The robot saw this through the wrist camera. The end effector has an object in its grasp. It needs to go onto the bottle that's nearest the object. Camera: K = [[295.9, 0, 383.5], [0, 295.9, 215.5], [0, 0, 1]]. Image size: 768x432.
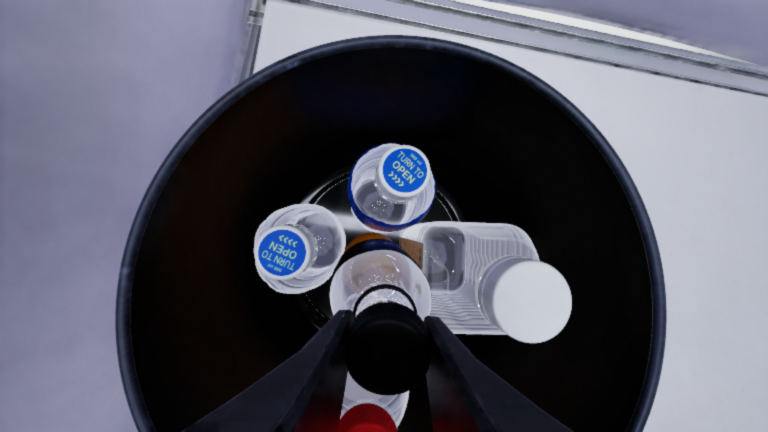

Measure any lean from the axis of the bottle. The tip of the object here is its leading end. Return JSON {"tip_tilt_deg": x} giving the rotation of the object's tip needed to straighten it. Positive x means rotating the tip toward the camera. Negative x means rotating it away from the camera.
{"tip_tilt_deg": -11.1}
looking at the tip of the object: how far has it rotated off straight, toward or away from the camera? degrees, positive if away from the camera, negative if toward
-11.1°
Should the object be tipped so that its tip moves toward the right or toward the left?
Its tip should move toward the left.
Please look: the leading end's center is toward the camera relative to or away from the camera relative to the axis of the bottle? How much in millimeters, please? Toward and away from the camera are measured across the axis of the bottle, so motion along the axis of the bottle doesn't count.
Toward, 0.2 mm
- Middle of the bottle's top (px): (386, 325)
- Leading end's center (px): (387, 339)
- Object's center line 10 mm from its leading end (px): (387, 355)
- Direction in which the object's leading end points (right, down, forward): [0.02, -0.17, 0.99]
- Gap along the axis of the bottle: 15.7 mm
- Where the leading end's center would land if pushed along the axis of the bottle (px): (385, 325)
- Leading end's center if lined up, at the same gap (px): (389, 339)
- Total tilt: 12.8°
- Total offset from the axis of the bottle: 0.5 mm
